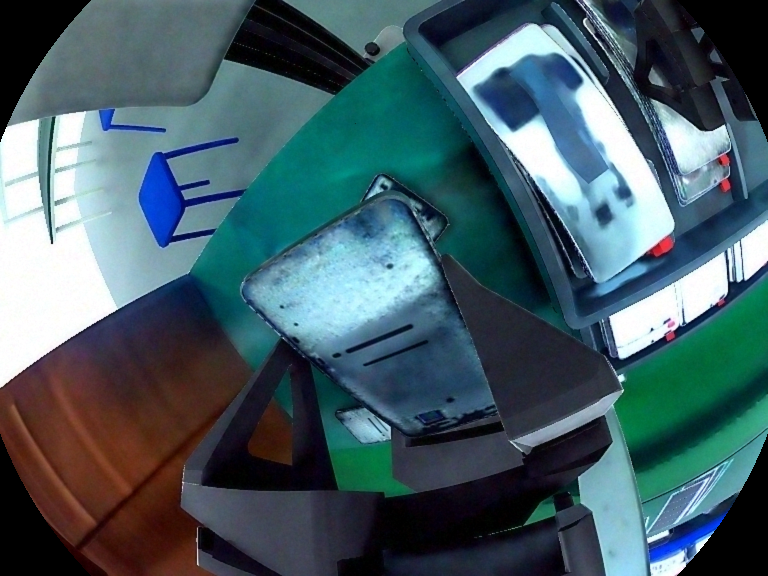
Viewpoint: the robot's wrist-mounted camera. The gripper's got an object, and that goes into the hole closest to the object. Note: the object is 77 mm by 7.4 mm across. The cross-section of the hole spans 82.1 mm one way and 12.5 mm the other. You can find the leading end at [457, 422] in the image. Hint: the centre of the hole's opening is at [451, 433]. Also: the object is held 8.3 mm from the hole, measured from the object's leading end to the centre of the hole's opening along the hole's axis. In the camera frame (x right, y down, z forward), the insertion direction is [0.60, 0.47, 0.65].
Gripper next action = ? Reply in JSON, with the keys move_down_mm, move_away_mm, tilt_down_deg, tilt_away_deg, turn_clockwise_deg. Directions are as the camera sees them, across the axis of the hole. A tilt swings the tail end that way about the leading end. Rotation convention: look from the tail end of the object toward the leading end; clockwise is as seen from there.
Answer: {"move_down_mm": 8.8, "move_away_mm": 6.8, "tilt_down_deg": 16, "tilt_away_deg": 1, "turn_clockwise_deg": 9}
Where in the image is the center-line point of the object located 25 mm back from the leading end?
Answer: [446, 409]
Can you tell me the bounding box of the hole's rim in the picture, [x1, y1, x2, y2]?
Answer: [404, 413, 505, 447]
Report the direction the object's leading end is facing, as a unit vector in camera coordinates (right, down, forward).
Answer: [0.49, 0.69, 0.53]
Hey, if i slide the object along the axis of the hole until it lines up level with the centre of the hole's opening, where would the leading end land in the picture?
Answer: [461, 423]
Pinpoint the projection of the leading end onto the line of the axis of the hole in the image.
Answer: [446, 432]
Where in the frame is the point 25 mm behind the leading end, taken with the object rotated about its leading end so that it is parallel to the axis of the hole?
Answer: [442, 419]
